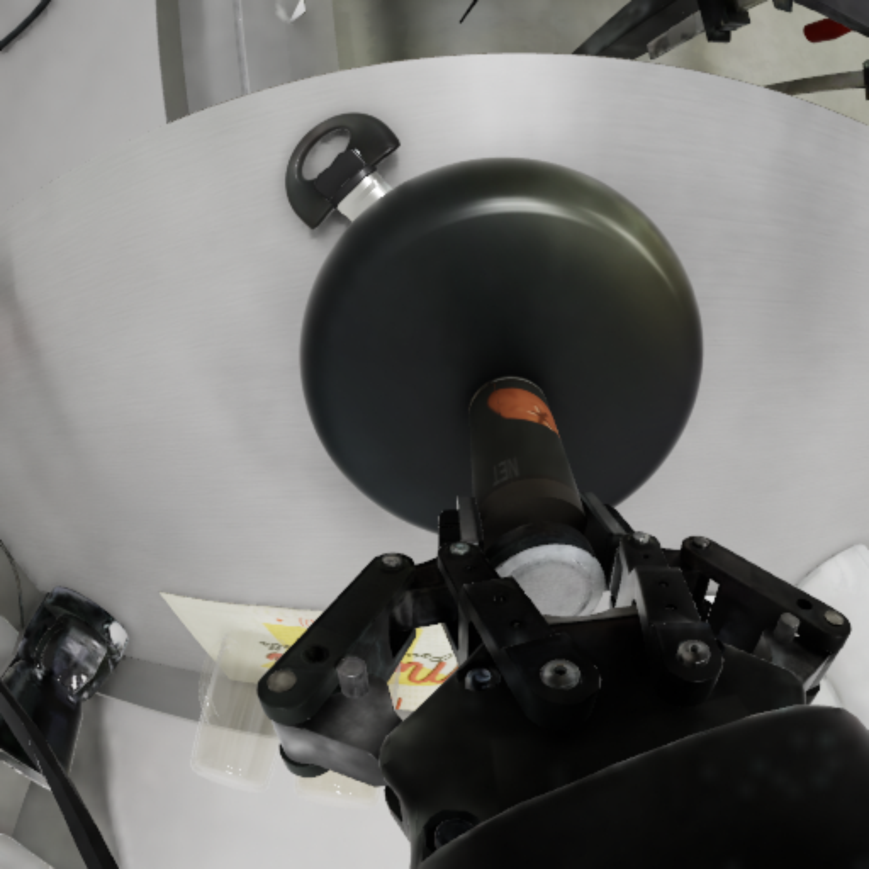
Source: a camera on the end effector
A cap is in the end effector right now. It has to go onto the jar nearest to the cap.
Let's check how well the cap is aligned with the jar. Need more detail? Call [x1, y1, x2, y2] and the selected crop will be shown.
[410, 440, 640, 670]
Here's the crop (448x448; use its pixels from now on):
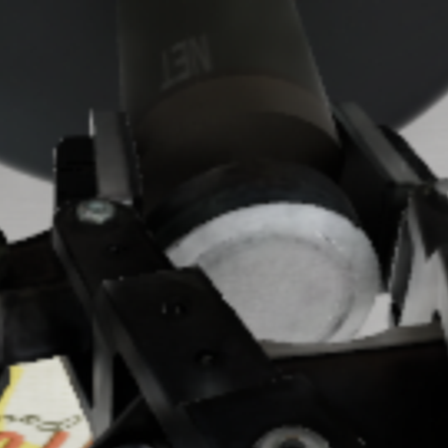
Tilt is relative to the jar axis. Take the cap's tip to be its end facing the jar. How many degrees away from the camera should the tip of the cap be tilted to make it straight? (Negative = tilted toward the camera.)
-10°
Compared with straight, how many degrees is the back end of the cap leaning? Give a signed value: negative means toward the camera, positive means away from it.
-10°
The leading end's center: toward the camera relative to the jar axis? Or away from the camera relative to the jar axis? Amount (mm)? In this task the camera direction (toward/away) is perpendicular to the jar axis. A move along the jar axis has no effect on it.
away, 3.4 mm
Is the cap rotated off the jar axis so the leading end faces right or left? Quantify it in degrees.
left, 5°
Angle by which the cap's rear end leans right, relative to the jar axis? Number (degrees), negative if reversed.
5
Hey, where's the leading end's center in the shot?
[245, 257]
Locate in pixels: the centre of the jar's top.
[238, 195]
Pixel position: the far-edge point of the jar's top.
[250, 263]
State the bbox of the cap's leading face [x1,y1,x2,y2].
[128, 159, 357, 340]
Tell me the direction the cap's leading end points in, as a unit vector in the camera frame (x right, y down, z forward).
[-0.01, -0.37, 0.93]
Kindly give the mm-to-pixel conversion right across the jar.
5.6
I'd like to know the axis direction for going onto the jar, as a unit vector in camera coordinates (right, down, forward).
[0.03, -0.55, 0.84]
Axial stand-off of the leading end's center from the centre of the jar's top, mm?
11.6 mm
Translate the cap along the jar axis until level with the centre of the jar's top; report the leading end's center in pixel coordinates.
[236, 208]
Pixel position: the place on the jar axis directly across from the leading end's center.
[247, 244]
